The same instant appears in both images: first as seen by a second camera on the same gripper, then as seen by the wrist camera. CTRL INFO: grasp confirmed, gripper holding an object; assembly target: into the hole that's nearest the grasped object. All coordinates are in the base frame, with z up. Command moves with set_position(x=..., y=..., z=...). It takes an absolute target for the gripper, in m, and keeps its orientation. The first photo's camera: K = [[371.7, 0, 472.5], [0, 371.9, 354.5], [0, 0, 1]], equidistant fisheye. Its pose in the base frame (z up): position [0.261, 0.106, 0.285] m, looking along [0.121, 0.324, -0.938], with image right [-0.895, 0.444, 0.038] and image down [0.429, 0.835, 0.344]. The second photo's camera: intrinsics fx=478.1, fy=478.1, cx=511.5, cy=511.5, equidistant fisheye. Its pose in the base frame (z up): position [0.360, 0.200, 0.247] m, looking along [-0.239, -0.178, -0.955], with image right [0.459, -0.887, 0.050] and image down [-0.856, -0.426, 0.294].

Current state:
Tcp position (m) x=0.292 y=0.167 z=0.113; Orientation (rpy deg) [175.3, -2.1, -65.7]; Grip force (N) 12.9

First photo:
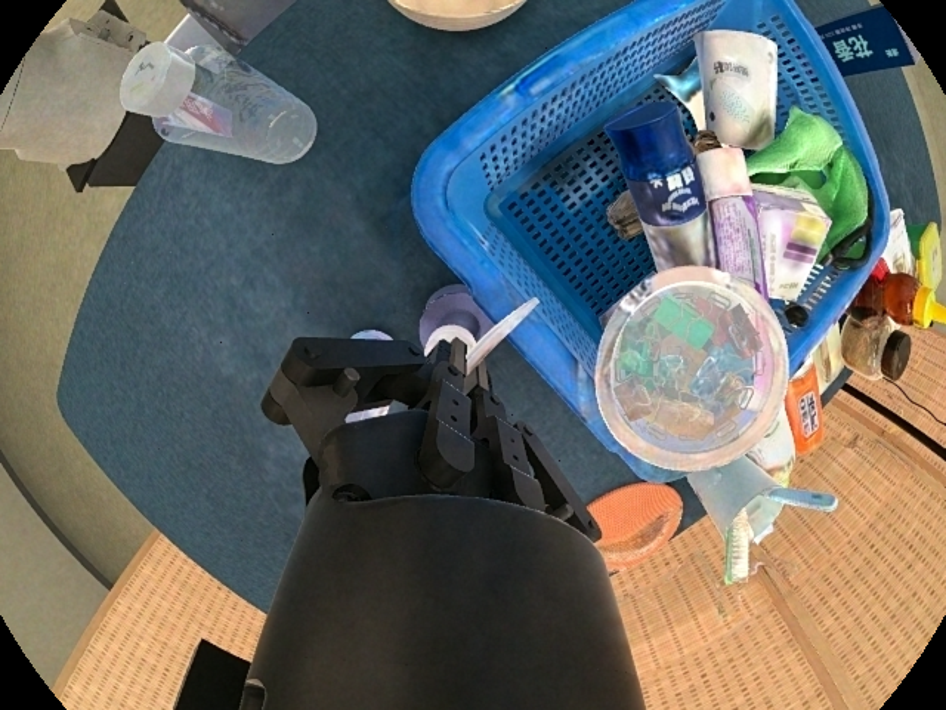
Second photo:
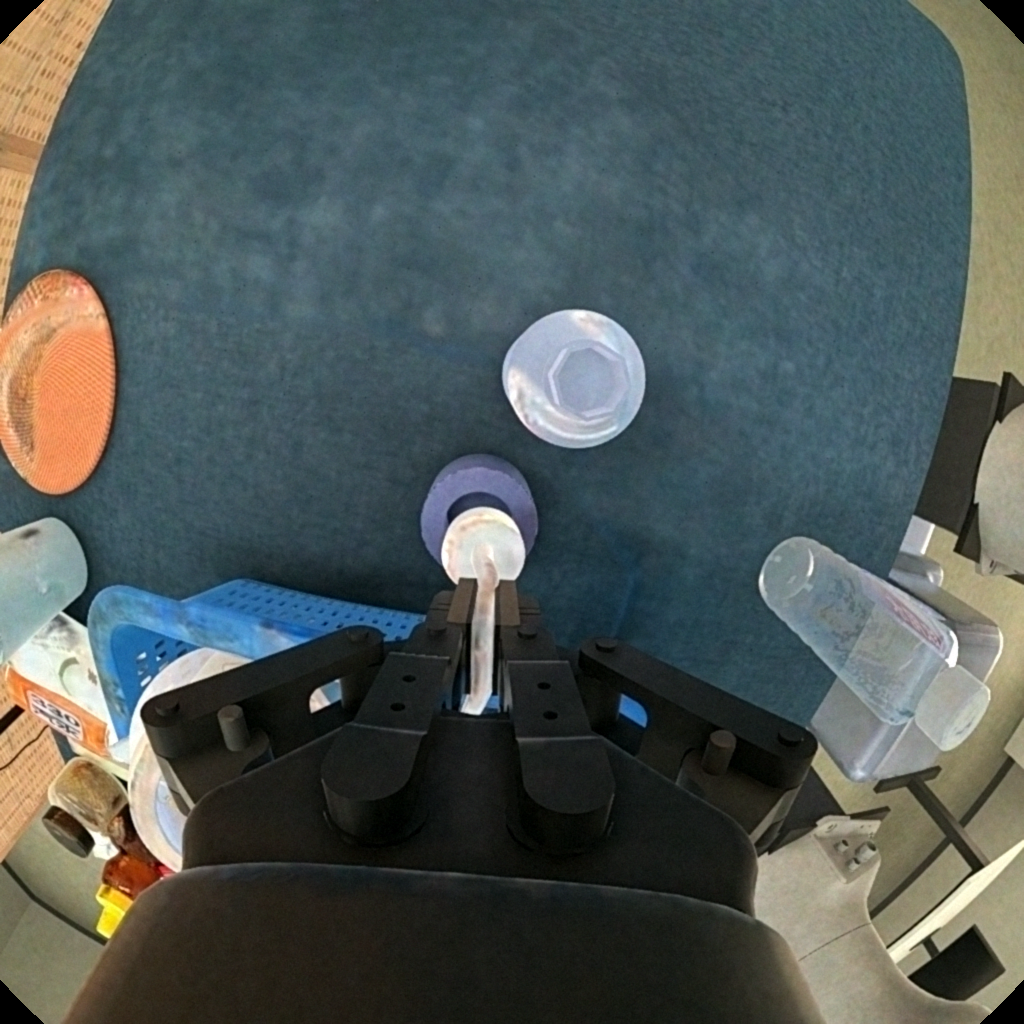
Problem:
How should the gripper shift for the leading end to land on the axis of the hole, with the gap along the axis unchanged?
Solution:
set_position(x=0.288, y=0.168, z=0.113)
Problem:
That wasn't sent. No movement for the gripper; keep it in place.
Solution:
set_position(x=0.292, y=0.167, z=0.113)
